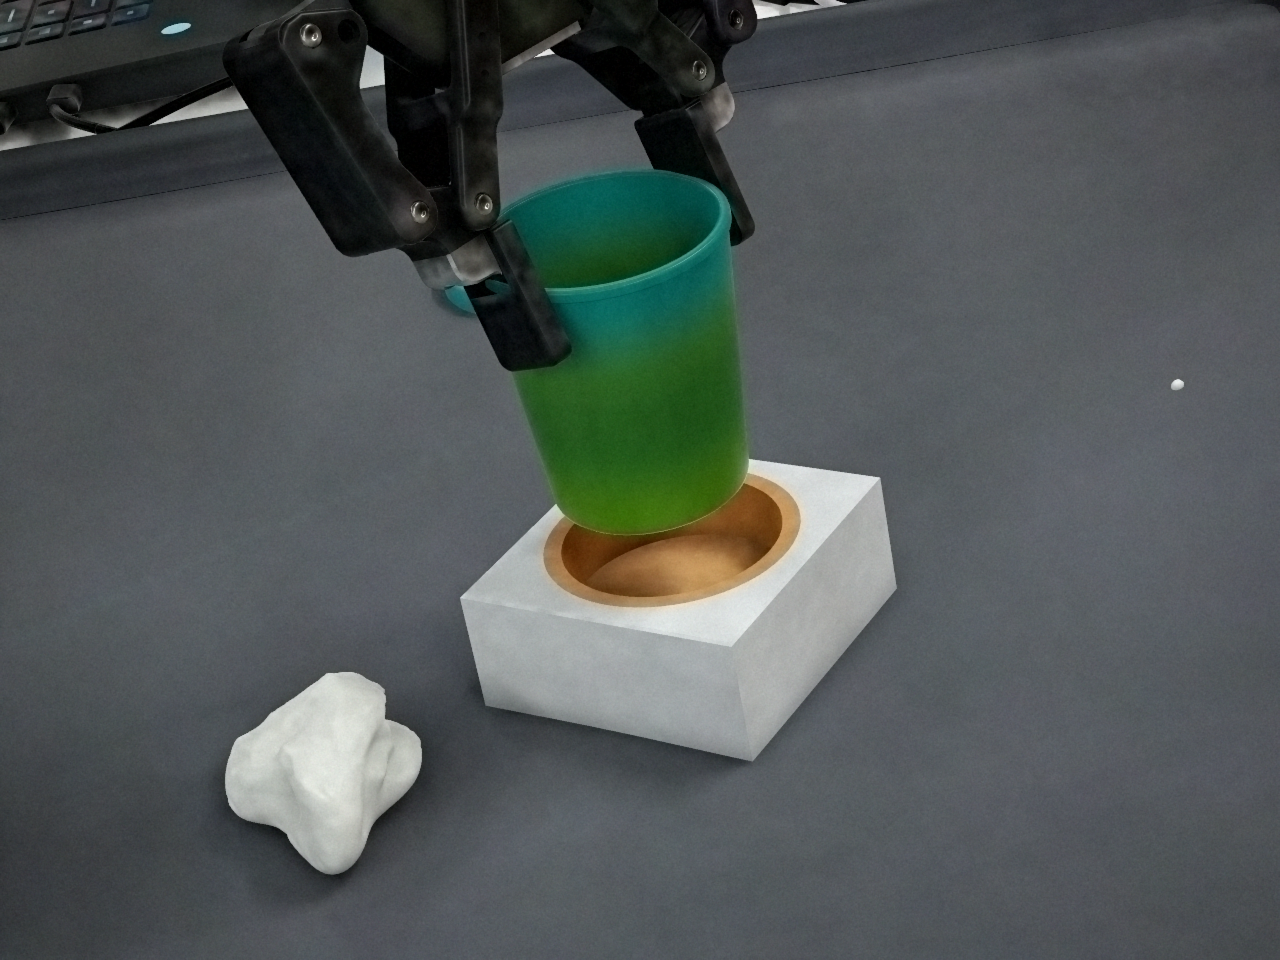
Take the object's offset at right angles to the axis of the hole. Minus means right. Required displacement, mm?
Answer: -2 mm
